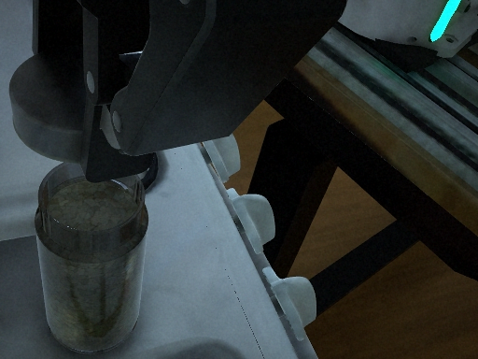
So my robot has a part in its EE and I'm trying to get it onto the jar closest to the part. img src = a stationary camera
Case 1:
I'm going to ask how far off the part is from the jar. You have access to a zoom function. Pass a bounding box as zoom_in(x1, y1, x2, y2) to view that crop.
zoom_in(0, 30, 280, 310)
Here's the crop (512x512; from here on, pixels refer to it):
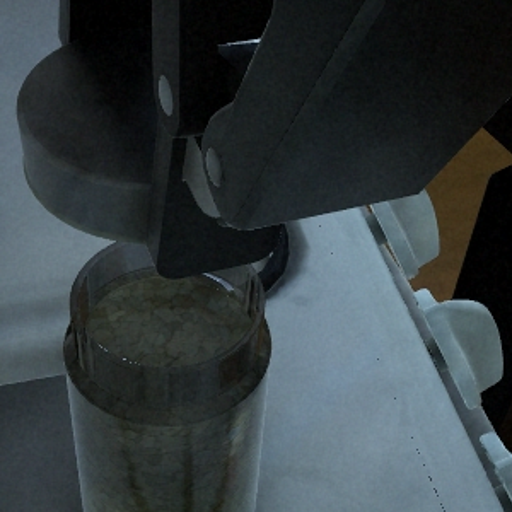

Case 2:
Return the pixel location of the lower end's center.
[155, 157]

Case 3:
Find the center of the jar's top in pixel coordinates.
[169, 297]

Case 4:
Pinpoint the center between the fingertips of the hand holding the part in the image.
[162, 158]

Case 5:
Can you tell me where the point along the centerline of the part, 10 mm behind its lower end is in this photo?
[152, 114]

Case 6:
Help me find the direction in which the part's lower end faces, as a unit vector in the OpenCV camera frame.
[-0.14, 0.68, 0.72]

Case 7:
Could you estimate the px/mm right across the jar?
5.1

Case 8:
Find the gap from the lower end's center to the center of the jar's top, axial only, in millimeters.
33

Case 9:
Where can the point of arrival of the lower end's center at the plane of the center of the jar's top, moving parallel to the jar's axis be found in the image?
[158, 276]

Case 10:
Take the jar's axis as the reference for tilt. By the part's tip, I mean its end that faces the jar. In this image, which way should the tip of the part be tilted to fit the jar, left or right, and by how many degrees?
Left, 2 degrees

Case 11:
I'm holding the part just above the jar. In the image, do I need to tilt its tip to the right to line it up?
No

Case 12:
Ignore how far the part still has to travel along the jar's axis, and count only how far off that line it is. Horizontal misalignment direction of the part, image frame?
left

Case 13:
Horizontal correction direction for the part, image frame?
right

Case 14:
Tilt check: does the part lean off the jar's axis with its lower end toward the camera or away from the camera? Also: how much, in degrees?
0 degrees

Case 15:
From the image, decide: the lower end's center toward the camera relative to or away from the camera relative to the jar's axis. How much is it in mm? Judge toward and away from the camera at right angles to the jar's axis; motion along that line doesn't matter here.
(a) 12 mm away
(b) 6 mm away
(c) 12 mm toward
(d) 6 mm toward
b

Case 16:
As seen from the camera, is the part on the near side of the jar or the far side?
far

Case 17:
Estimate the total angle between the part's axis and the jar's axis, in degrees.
2
